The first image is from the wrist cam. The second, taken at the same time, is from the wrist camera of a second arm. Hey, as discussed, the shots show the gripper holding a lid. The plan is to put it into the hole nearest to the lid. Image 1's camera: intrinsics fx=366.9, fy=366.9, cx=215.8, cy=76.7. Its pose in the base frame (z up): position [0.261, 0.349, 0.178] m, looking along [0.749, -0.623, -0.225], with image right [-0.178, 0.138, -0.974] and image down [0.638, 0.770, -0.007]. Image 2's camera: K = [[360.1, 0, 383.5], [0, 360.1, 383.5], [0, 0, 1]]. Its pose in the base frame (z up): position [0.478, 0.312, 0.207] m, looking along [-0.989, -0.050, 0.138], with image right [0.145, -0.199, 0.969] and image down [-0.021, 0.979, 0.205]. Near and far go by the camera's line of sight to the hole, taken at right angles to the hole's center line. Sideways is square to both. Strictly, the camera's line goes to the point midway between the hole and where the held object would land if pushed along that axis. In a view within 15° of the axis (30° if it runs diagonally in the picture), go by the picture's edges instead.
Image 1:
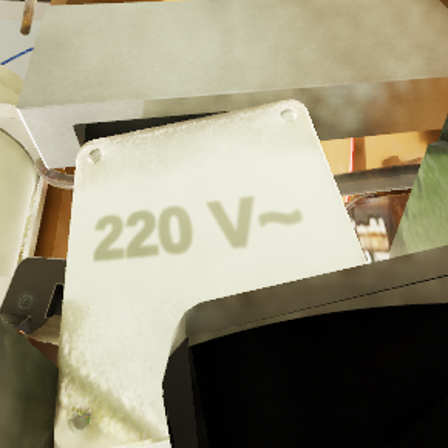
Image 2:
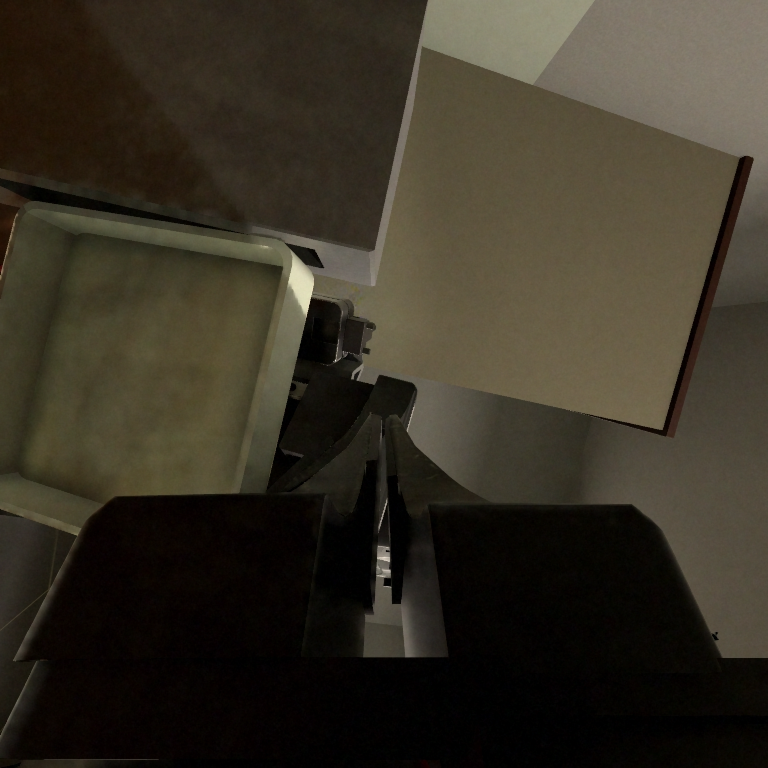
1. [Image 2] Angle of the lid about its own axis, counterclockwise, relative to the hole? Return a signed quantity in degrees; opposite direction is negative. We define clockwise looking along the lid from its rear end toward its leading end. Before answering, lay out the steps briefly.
Across its leading end, its midline runs from (55, 214) to (302, 255)
Matched to the hole, that would run from (27, 199) to (310, 266)
So it's rolled about 11° counterclockwise
=> 11

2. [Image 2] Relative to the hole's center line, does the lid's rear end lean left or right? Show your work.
Leading end at (171, 233)
50 mm back along its center line: (127, 415)
If it were straight, that would be at (137, 414)
The difference has a component of 9.8 px left
At about 4.48 px/mm, that's 9.8 / 4.48 = 2.2 mm
Its rear end leans asin(2.2 / 50) = 3° that way, so its leading end points right
=> Left

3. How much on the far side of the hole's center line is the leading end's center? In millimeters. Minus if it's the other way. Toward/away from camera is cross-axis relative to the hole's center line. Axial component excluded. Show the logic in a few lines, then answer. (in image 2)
Image 2: leading end at (171, 233), hole at (166, 225)
Image 1: leading end at (193, 129), hole at (194, 129)
Let g be the gap along the axis, d the offset away from image 2's camera, and s the offset to the right in image 2
s ≈ 1.3 mm
In image 2 it looks 1.6 mm out along the axis: 0.98 g + 0.21 d = 1.6
In image 1 it looks 0.1 mm out along the axis: 0.8 g - 0.47 d - 0.36 s = 0.1
Solving: g = 1.4 mm, d = 1.2 mm
=> 1.2

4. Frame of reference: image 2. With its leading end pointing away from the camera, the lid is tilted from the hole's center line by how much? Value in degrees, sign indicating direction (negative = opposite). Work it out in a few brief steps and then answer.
Leading end at (171, 233)
50 mm back along its center line: (127, 415)
If it were straight, that would be at (137, 414)
The difference has a component of 2.3 px towards the camera
At about 0.85 px/mm, that's 2.3 / 0.85 = 2.7 mm
Its rear end leans asin(2.7 / 50) = 3° that way, so its leading end points away from the camera
=> 3
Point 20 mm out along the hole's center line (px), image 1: (201, 177)
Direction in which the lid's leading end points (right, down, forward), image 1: [-0.16, -0.75, 0.64]
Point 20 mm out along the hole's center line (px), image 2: (152, 300)
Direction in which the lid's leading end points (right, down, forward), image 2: [0.22, -0.98, 0.02]
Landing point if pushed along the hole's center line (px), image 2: (171, 228)
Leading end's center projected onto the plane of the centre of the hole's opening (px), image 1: (192, 126)

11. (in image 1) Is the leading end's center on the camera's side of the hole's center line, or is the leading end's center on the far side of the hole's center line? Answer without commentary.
Camera's side
